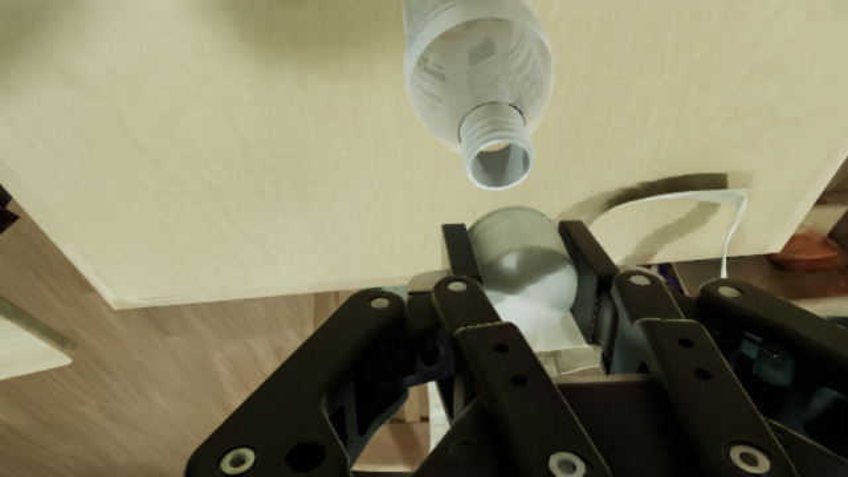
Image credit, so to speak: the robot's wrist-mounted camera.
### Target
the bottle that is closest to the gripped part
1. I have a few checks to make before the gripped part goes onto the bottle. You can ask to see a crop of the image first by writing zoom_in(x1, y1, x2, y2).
zoom_in(330, 60, 620, 350)
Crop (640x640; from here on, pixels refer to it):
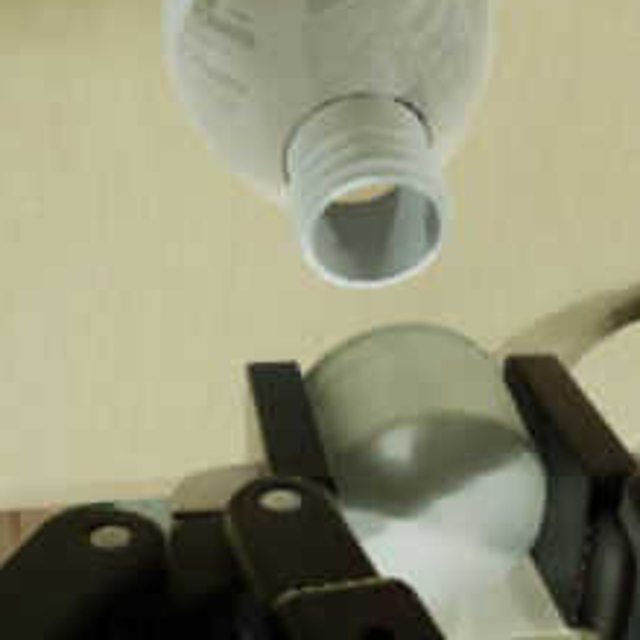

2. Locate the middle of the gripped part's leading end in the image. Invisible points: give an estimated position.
(397, 419)

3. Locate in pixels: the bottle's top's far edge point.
(387, 286)

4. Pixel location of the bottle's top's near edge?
(362, 177)

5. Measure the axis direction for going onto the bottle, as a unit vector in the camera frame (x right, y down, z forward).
[-0.06, -0.75, 0.65]

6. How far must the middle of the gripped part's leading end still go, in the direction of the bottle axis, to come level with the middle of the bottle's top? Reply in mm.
39.4 mm

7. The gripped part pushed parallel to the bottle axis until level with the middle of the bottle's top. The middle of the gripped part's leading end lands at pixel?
(357, 238)

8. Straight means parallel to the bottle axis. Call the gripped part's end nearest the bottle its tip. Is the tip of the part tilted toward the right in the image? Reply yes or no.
no

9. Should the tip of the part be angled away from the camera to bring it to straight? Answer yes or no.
no

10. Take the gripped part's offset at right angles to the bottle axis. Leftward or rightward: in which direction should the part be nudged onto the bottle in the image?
Rightward

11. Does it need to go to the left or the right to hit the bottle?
right
